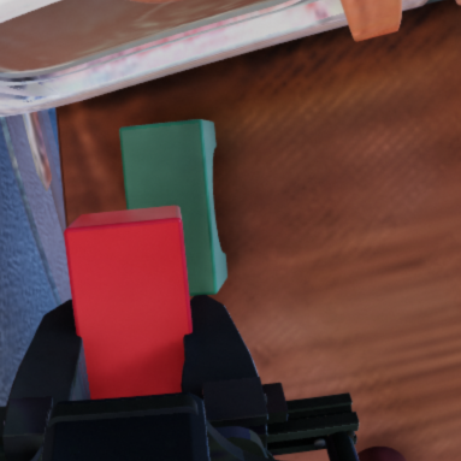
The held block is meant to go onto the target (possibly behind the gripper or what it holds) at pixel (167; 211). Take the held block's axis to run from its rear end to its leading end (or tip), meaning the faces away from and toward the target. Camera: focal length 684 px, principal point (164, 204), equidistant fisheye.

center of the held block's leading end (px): (139, 309)
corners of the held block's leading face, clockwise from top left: (77, 214), (179, 204), (198, 398), (102, 406)
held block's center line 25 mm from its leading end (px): (135, 334)
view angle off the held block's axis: 15 degrees
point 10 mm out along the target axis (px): (161, 214)
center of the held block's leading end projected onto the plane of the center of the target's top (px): (167, 283)
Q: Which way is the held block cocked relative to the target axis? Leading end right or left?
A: left
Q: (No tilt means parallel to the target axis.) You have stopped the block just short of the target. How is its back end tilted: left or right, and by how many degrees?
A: Right, 12°
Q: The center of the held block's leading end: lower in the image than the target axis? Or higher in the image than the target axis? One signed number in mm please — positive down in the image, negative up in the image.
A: 25.5
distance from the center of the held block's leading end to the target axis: 25.5 mm
